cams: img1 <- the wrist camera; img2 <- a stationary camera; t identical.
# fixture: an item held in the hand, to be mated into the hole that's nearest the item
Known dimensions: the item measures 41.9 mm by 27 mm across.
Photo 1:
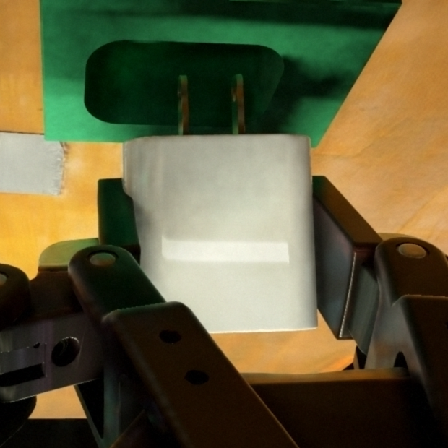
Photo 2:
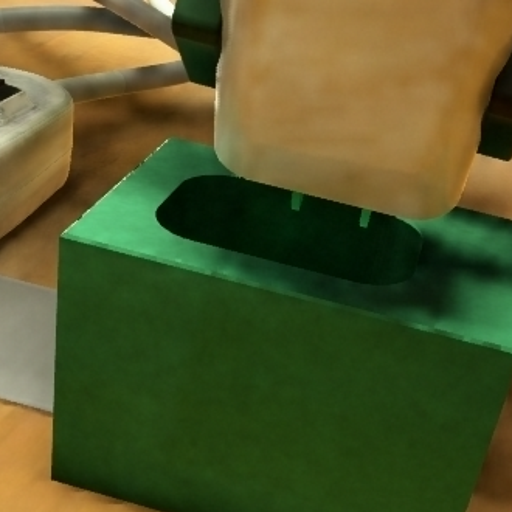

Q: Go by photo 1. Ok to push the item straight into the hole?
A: Not yet. Swing the item's tail end 3 degrees to the right and 23 degrees nearer to the camera, pivoting on its leading end. Roll it 2 degrees clockwise, as seen from its tail end. Move the item 7 mm to the left and 5 mm further from the camera. Then push it straight in.
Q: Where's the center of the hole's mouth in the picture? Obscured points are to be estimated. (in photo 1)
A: [180, 87]
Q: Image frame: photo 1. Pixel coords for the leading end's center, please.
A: [209, 76]
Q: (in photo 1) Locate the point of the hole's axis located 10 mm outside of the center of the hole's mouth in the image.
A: [183, 121]
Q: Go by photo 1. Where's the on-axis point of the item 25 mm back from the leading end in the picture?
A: [212, 183]
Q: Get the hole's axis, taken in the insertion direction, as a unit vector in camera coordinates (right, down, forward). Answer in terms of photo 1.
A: [-0.02, -0.89, 0.45]
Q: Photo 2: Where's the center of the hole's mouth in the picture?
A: [292, 225]
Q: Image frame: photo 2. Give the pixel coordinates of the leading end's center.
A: [331, 210]
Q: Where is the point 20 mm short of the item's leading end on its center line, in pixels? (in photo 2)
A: [347, 127]
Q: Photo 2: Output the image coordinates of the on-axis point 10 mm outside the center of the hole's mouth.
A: [302, 172]
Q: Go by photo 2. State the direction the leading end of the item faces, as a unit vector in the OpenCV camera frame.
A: [-0.10, 0.55, 0.83]
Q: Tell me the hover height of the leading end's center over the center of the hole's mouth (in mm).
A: 2
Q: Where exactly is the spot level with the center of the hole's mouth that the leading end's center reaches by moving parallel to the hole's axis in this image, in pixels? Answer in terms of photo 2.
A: [329, 219]
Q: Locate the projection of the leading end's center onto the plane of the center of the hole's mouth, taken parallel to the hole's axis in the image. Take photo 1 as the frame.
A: [208, 70]
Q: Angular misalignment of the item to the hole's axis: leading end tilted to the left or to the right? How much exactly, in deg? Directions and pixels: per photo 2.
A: 1 degree right
